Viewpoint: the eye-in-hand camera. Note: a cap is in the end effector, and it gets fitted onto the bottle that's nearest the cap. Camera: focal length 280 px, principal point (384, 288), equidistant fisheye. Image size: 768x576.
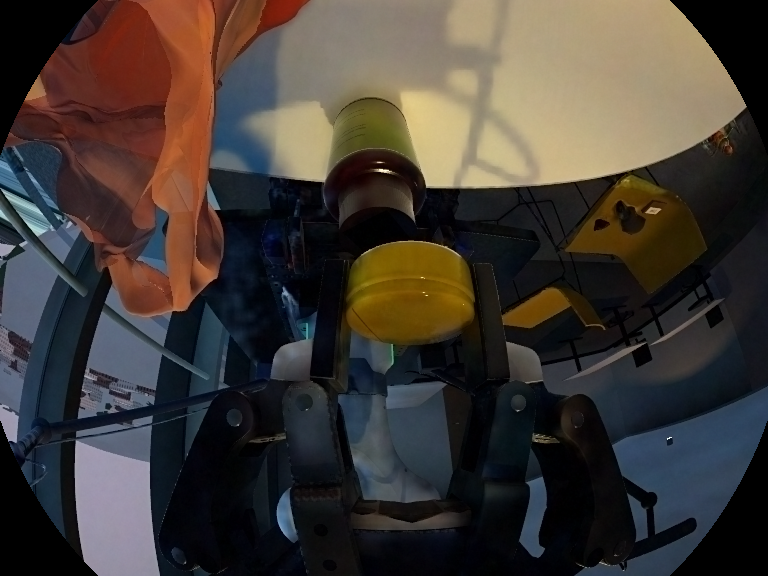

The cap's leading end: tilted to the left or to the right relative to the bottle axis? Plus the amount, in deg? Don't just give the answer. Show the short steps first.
Leading end at (409, 280)
10 mm back along its center line: (410, 307)
If it were straight, that would be at (413, 306)
The difference has a component of 3.5 px to the left
At about 3.19 px/mm, that's 3.5 / 3.19 = 1.1 mm
Its tail end leans asin(1.1 / 10) = 6° that way, so its leading end points to the right
Answer: right, 6°
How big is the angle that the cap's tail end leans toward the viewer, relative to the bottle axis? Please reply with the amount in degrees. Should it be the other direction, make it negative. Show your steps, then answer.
Leading end at (409, 280)
10 mm back along its center line: (410, 307)
If it were straight, that would be at (413, 306)
The difference has a component of 0.2 px away from the viewer
At about 1.49 px/mm, that's 0.2 / 1.49 = 0.1 mm
Its tail end leans asin(0.1 / 10) = 1° that way, so its leading end points toward the viewer
Answer: -1
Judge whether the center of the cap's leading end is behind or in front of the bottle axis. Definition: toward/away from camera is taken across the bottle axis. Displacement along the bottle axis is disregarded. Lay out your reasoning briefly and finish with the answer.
Leading end at (409, 280), bottle at (378, 235)
Gap along the axis ≈ 28.7 mm
Pushed straight on, it lands at (400, 219)
Its miss has a component of 13.8 px toward the viewer
Scale that way ≈ 1.71 px/mm
Offset = 13.8 / 1.71 = 8.1 mm
Answer: in front
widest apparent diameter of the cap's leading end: 120 px
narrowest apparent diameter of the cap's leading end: 67 px
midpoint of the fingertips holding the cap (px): (409, 275)
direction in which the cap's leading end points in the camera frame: [0.04, -0.86, 0.51]
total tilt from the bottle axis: 6°
